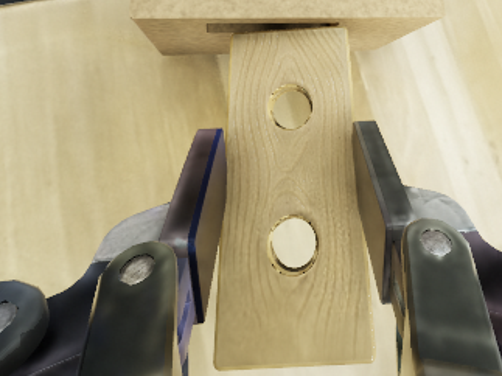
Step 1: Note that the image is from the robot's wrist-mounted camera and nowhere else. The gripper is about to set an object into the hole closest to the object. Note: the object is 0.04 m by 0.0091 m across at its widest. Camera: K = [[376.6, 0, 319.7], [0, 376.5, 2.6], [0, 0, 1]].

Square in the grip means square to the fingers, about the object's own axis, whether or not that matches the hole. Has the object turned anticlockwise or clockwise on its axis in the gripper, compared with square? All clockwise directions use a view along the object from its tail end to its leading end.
anticlockwise
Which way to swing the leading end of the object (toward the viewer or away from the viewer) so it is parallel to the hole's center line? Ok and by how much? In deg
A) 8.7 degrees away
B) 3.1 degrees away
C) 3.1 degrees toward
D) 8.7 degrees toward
D
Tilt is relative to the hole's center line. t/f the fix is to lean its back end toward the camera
false
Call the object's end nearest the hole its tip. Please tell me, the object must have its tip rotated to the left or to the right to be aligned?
To the left.
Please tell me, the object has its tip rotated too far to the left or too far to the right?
Too far to the right.
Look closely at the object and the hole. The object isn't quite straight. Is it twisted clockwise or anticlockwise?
anticlockwise
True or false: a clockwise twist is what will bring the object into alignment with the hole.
True
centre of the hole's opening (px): (273, 27)
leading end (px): (290, 32)
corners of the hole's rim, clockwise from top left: (205, 23), (341, 22), (330, 31), (207, 33)
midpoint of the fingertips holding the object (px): (290, 150)
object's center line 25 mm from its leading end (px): (291, 105)
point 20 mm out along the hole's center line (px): (275, 85)
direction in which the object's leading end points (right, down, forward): [-0.05, -0.90, 0.43]
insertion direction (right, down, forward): [-0.07, -0.95, 0.29]
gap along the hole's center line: 2.1 mm
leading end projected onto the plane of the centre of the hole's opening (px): (289, 27)
